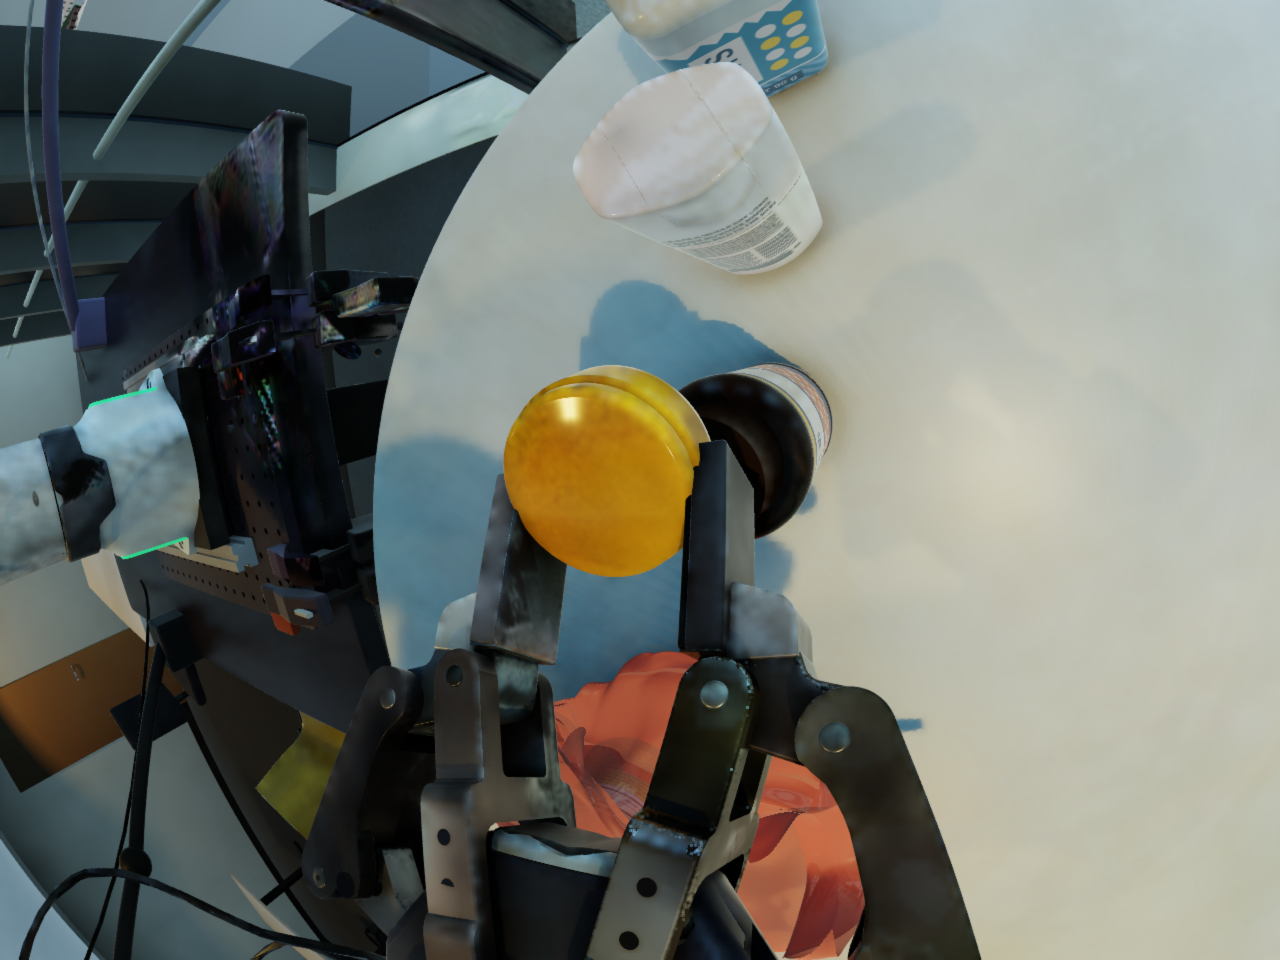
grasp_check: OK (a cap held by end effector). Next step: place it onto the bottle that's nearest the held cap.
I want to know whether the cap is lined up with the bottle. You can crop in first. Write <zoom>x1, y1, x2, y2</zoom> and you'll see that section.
<zoom>440, 270, 820, 650</zoom>
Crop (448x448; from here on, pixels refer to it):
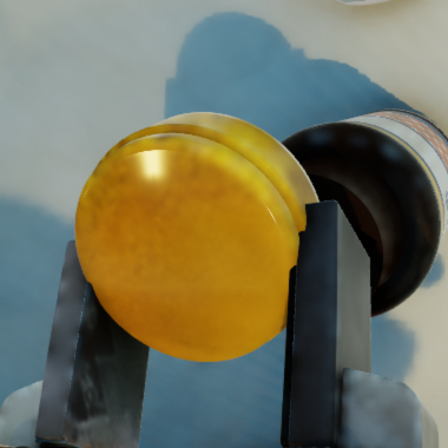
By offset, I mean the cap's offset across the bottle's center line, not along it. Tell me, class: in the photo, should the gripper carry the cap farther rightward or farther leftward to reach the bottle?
It should carry it farther rightward.
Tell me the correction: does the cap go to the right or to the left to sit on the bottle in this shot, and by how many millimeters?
To the right, 11.2 millimeters
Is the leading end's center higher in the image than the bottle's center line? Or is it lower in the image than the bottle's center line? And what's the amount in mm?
Higher, 8.7 mm
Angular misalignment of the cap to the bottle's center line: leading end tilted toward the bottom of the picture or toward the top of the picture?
Up
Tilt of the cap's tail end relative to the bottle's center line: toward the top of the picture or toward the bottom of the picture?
Down
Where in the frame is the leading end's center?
[212, 223]
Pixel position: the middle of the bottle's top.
[304, 252]
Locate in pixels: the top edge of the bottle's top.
[306, 172]
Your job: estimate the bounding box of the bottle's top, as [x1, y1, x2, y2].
[230, 173, 384, 327]
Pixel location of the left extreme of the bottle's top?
[230, 245]
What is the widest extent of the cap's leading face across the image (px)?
227 px
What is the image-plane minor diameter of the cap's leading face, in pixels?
193 px
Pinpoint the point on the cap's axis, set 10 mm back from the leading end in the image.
[189, 246]
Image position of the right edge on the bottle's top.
[384, 261]
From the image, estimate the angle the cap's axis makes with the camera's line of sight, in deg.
32°
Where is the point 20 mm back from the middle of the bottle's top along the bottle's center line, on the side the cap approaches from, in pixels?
[270, 281]
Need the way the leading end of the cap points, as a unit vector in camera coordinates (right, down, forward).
[0.35, -0.40, 0.85]
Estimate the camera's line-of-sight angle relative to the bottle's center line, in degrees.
22°
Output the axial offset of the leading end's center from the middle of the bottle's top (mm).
18.7 mm
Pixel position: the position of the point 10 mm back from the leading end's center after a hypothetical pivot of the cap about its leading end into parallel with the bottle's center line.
[186, 236]
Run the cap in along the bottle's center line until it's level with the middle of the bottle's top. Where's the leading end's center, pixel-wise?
[252, 205]
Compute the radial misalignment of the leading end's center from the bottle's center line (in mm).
14.2 mm
